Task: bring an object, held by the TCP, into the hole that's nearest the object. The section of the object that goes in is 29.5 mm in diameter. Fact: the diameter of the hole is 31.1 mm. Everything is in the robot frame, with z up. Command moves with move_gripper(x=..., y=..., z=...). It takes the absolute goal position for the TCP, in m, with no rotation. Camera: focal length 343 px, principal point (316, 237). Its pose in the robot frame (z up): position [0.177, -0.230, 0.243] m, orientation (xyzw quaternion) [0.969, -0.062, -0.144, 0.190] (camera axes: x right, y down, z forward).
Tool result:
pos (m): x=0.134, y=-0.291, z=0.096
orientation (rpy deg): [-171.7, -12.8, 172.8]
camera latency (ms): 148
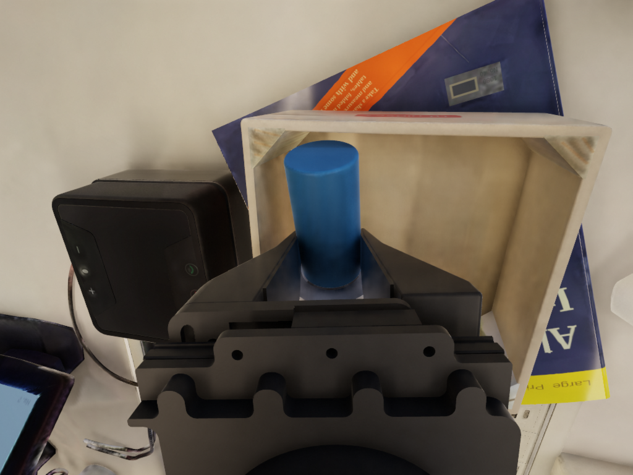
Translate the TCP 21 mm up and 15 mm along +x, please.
move_gripper(x=0.149, y=-0.291, z=0.117)
